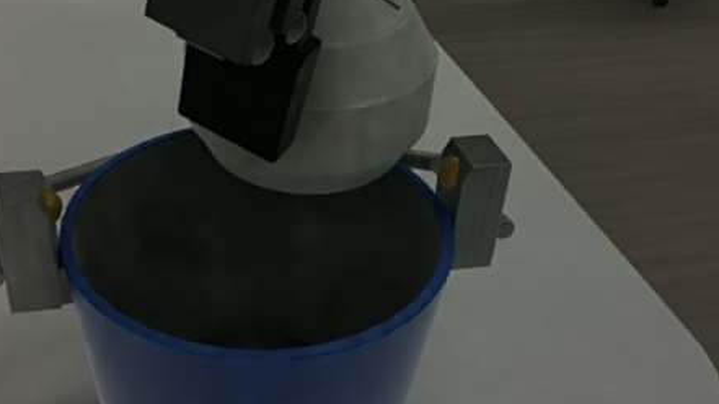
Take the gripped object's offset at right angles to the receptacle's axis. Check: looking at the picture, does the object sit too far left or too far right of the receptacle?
Too far right
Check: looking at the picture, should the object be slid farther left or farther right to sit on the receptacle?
Farther left
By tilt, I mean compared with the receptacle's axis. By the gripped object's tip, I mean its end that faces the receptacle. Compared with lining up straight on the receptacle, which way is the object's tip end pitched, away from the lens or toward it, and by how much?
Away from the lens, 3°
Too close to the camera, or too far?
Too far.
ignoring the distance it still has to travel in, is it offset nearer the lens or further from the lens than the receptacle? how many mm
further from the lens, 24.2 mm
